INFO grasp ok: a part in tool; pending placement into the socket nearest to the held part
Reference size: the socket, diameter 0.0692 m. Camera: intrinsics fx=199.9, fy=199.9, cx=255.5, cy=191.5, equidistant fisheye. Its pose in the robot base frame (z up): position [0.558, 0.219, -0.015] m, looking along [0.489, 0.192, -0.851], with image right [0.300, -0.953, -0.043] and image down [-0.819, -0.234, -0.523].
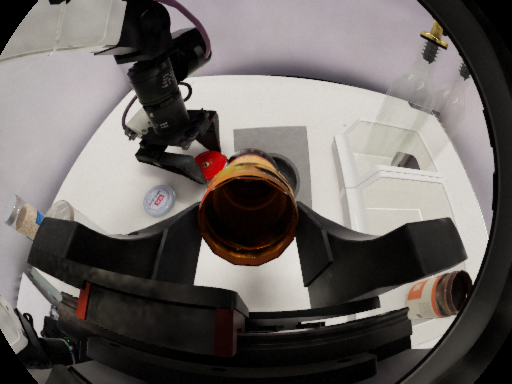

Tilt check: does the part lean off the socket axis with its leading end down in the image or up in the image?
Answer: up
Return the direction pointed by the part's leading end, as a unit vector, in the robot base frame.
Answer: [0.72, 0.26, -0.64]
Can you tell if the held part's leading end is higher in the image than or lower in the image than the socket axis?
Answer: higher
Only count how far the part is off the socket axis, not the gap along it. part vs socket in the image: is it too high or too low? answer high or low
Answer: high
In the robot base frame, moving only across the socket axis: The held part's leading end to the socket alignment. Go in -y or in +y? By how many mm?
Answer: -y, 27.9 mm
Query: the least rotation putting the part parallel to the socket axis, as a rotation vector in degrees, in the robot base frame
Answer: [-5, 15, 1]
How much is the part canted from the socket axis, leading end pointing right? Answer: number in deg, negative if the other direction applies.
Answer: -0.2
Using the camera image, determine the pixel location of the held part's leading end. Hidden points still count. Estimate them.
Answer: (251, 173)
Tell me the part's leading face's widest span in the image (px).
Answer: 50 px
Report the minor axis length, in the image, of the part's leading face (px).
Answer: 48 px
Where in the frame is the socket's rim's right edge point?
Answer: (296, 182)
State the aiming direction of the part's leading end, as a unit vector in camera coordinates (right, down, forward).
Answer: [-0.01, -0.31, 0.95]
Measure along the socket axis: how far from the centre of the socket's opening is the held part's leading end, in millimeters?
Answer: Hard to tell when looking along the axis: roughly 0 to 27 mm. A side view would help.
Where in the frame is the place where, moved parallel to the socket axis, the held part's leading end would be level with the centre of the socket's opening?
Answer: (251, 174)
